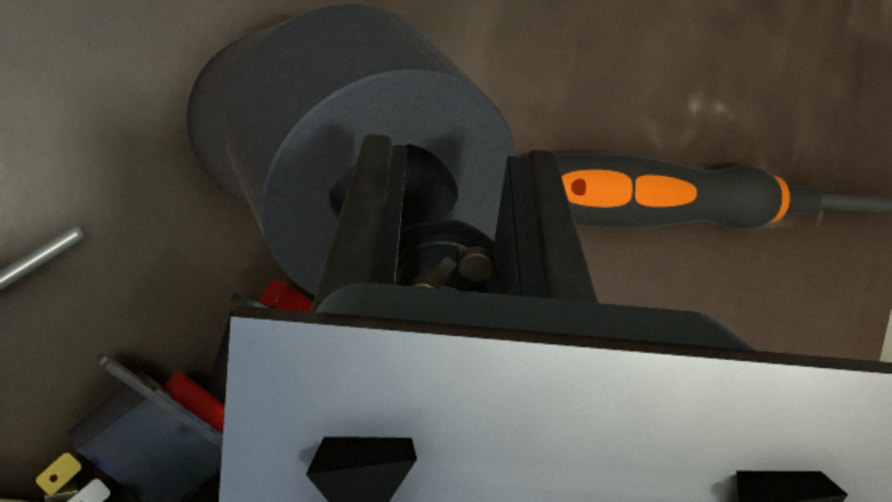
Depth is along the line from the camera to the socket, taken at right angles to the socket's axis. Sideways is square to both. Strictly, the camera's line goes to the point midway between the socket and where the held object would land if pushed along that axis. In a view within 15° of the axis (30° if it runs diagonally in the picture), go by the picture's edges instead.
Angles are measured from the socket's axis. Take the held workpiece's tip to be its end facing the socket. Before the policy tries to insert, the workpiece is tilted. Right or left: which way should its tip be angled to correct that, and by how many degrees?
Left, 23 degrees
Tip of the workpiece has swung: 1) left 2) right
2
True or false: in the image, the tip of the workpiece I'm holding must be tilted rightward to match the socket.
False
